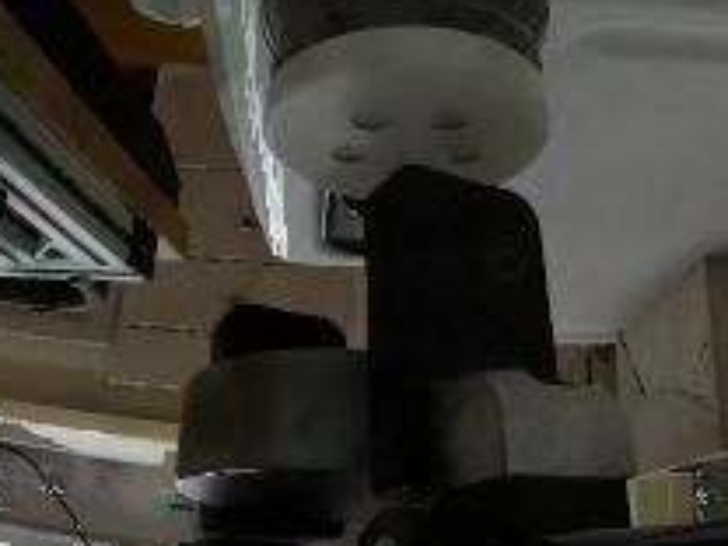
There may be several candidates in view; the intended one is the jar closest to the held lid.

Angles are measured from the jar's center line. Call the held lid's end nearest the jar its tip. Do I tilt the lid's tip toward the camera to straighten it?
Yes.
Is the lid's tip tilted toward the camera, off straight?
No.
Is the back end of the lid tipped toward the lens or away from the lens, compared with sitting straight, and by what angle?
Toward the lens, 6.4°
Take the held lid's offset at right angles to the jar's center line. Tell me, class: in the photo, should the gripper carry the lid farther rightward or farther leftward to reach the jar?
It should carry it farther rightward.
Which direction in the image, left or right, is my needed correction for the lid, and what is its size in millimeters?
Right, 7.0 mm
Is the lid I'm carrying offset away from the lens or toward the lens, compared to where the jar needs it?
It's offset away from the lens.
